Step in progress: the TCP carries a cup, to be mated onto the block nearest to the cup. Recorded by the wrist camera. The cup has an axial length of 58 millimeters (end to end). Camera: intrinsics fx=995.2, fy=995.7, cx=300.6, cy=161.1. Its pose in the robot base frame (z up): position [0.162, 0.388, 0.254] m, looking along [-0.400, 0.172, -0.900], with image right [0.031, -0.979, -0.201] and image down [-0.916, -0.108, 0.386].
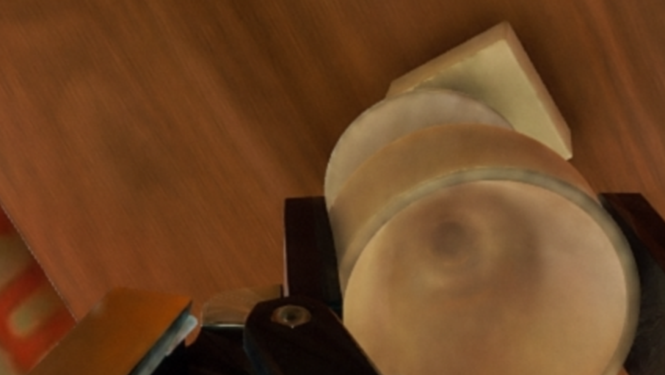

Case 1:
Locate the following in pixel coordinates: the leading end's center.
(426, 186)
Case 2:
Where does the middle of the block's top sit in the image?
(475, 130)
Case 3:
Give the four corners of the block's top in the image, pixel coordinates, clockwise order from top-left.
(379, 104), (505, 36), (574, 158), (449, 217)
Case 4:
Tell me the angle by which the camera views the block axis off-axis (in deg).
21 deg
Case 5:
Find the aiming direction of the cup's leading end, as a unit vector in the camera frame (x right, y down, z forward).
[-0.03, -0.31, 0.95]
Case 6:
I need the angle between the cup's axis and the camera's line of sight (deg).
21 deg
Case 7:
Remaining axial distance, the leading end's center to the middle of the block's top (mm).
10.3 mm
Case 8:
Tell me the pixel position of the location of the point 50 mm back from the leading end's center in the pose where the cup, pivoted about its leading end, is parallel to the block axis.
(398, 317)
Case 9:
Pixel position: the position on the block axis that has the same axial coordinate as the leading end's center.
(473, 149)
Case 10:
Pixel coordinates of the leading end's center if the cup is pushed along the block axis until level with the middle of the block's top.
(430, 166)
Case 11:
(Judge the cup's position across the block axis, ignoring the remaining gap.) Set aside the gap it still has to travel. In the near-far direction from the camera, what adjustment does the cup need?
Move it nearer the camera.
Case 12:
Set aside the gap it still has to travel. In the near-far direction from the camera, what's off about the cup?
It's too far from the camera.
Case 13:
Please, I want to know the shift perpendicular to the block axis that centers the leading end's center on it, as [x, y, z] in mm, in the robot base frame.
[9.1, -8.6, 0.0]
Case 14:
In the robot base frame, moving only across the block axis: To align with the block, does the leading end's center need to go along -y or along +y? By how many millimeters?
-y, 8.6 mm
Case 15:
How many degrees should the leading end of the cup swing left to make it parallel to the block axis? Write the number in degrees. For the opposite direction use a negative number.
-13
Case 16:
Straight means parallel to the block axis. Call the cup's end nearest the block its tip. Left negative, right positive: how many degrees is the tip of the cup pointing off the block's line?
-13°
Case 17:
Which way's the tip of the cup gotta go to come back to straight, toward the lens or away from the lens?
Toward
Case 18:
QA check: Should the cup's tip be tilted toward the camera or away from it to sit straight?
The tip should be tilted 7° toward the camera.
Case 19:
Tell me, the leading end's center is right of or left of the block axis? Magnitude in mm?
Left, 8.0 mm
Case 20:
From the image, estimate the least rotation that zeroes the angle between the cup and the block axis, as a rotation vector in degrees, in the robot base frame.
[-13, -6, 0]
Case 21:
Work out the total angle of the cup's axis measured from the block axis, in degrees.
14 deg
